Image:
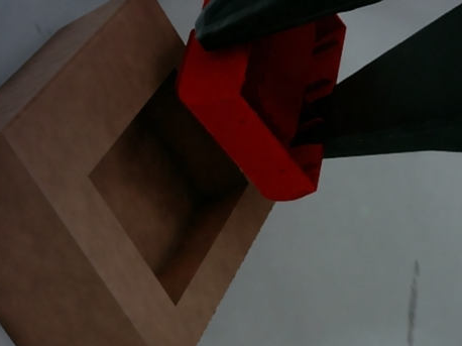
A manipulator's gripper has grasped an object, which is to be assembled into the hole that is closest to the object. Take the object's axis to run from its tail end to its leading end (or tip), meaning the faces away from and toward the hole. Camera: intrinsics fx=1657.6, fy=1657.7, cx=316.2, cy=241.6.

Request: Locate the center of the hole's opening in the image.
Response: (175, 180)

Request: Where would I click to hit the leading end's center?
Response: (214, 96)

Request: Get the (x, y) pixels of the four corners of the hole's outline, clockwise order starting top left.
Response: (174, 67), (249, 183), (175, 306), (87, 175)

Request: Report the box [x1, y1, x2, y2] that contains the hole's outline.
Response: [87, 67, 249, 306]

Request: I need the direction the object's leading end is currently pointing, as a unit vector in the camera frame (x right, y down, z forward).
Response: [-0.83, 0.34, 0.45]

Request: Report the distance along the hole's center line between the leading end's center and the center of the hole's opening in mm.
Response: 7.1 mm

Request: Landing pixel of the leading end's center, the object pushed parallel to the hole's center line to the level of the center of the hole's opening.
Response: (190, 108)

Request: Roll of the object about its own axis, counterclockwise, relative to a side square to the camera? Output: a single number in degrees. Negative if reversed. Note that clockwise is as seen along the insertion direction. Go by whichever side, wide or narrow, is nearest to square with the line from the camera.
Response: 28.7

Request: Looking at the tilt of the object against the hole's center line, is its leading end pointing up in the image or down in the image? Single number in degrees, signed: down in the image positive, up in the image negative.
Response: -1.5

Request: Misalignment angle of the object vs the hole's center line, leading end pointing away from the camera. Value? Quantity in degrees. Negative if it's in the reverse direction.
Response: 3.0

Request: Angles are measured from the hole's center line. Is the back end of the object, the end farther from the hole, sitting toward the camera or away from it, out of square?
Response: Toward the camera

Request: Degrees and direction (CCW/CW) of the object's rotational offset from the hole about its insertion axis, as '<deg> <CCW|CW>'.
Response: 15.6 CCW

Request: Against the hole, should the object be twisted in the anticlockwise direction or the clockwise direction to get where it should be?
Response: clockwise

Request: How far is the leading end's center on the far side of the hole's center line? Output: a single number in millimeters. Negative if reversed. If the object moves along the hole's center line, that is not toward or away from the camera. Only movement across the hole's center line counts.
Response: 24.1

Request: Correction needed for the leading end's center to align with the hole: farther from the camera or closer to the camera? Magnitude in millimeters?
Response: 24.1 mm closer
